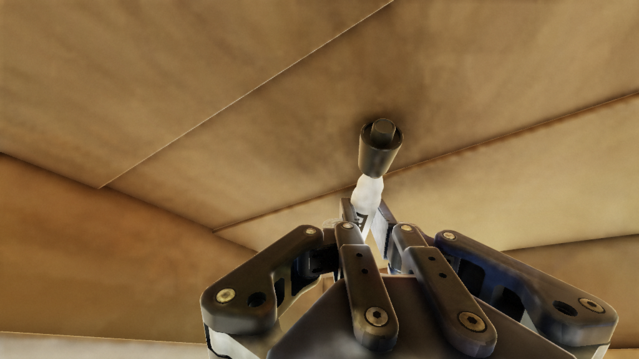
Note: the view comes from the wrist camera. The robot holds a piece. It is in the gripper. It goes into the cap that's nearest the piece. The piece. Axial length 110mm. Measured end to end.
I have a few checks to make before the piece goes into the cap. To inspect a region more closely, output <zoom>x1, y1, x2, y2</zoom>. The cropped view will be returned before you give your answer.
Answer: <zoom>320, 130, 420, 230</zoom>
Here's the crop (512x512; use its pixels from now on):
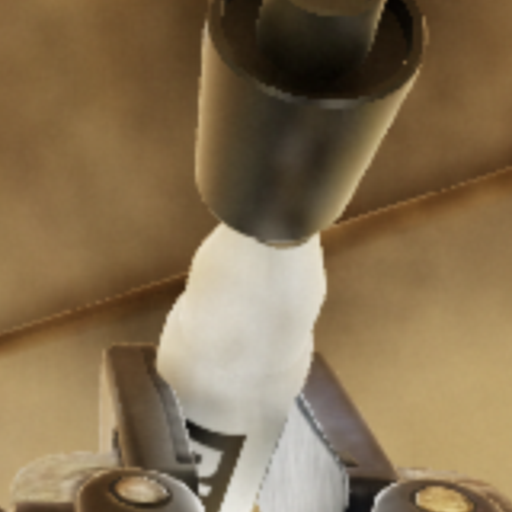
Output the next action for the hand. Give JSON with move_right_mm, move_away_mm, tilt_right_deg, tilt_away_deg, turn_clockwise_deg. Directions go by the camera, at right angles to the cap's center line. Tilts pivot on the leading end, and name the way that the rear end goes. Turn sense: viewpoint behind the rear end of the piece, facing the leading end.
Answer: {"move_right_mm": -1.6, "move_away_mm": 1.7, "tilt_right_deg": 1, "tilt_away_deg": 4, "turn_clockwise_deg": 0}
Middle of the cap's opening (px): [271, 180]
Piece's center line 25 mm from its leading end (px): [233, 355]
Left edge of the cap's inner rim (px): [200, 161]
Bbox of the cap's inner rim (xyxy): [198, 124, 345, 240]
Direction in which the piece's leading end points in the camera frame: [0.04, -0.62, -0.78]
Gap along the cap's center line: 3.5 mm
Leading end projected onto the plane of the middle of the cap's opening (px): [283, 197]
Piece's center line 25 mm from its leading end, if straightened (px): [239, 343]
